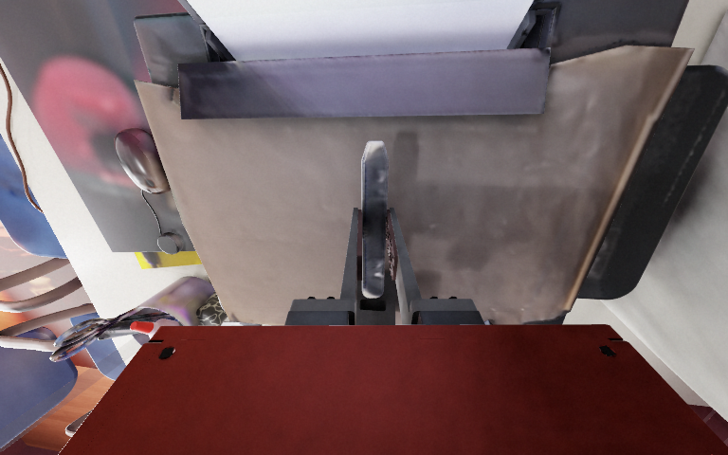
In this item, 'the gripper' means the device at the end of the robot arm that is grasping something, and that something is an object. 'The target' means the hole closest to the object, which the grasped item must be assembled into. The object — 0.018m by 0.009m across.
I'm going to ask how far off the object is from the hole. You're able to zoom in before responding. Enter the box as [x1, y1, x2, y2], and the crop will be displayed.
[330, 220, 430, 320]
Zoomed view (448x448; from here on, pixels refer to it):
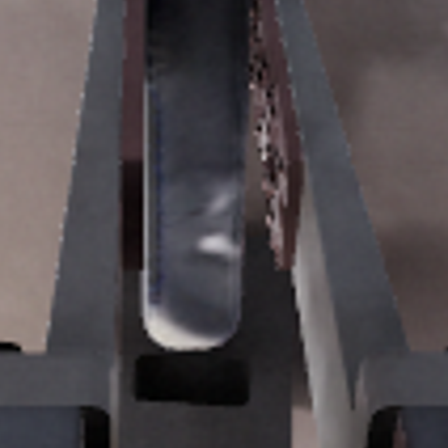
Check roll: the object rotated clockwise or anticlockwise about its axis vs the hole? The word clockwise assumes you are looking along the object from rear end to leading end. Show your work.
Across its leading end, its midline runs from [158, 338] to [222, 337]
Matched to the hole, that would run from [158, 335] to [222, 340]
So it's rolled about 8° anticlockwise
Final answer: Anticlockwise
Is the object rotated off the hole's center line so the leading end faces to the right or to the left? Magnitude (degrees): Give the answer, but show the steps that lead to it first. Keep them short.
Leading end at [190, 337]
50 mm back along its center line: [194, 103]
If it were straight, that would be at [190, 102]
The difference has a component of 4.7 px to the right
At about 5.85 px/mm, that's 4.7 / 5.85 = 0.8 mm
Its rear end leans asin(0.8 / 50) = 1° that way, so its leading end points to the left
Final answer: 1 degree left
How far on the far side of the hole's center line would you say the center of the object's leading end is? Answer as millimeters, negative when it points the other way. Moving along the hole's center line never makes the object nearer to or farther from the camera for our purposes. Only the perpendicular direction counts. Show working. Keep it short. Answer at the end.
Leading end at [190, 337], hole at [191, 379]
Gap along the axis ≈ 2.6 mm
Pushed straight in, it lands at [190, 349]
Its miss has a component of 30.4 px further from the camera
Scale that way ≈ 3.6 px/mm
Offset = 30.4 / 3.6 = 8.4 mm
Final answer: +8.4
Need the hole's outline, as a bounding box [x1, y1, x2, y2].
[130, 353, 251, 406]
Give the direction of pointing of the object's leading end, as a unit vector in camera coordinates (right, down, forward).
[0.00, 0.91, 0.41]
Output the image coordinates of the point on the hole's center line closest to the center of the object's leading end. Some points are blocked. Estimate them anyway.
[191, 368]
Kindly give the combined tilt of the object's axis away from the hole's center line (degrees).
1
